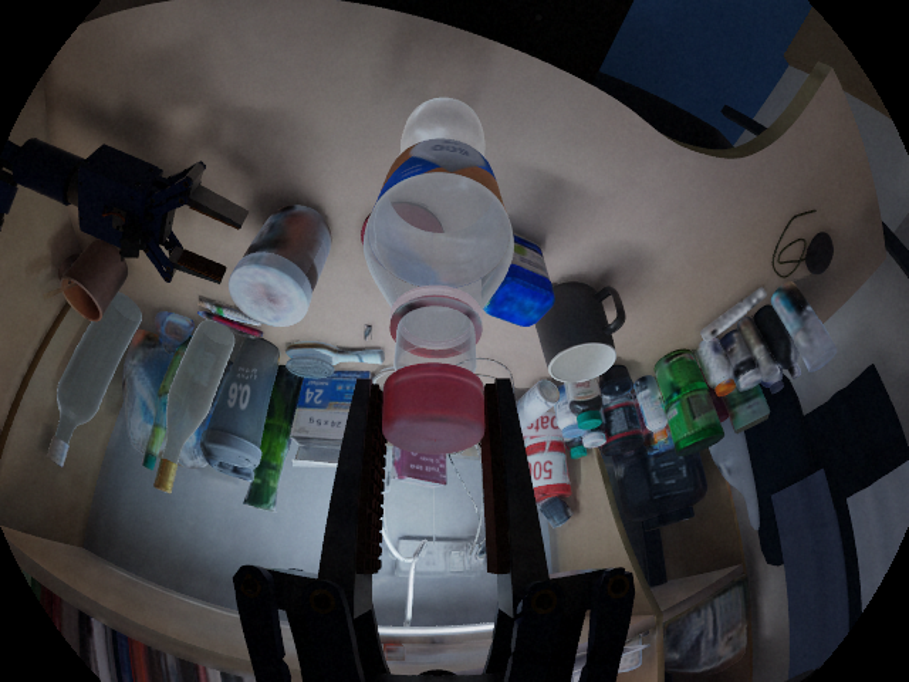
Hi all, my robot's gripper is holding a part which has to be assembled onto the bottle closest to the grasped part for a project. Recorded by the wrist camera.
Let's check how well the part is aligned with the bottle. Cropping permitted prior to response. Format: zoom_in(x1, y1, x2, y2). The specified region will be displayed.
zoom_in(340, 300, 520, 480)
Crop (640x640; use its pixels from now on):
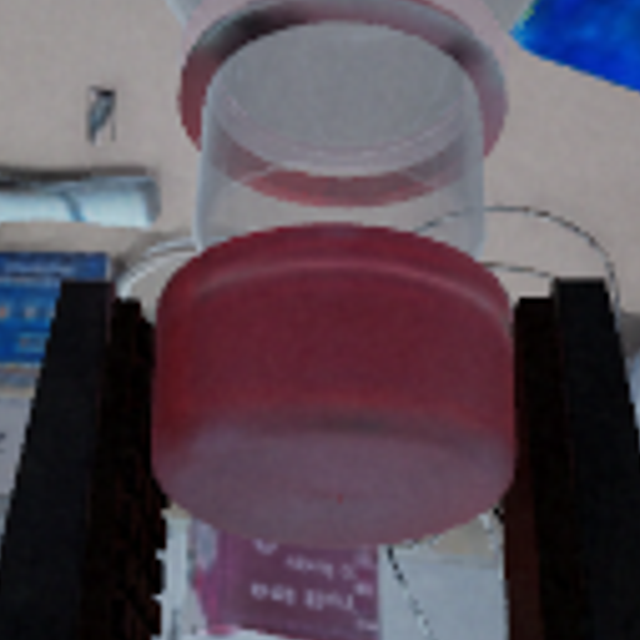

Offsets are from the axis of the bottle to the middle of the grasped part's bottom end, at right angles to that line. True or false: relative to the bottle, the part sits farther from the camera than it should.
True

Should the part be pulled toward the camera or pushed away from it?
pulled

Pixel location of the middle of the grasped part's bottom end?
x=334, y=319

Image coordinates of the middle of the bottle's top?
x=339, y=242

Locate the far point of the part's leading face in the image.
x=333, y=397

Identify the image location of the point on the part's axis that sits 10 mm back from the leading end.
x=333, y=421

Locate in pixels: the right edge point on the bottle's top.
x=486, y=246

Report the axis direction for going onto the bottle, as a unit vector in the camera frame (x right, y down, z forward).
[-0.01, -0.79, 0.62]

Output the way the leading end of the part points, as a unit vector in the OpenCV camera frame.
[-0.02, -0.79, 0.62]

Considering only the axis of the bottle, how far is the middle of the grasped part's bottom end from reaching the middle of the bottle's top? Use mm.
5 mm

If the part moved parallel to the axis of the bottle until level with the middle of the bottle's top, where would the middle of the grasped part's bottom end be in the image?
x=335, y=270

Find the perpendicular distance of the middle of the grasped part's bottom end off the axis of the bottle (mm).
5
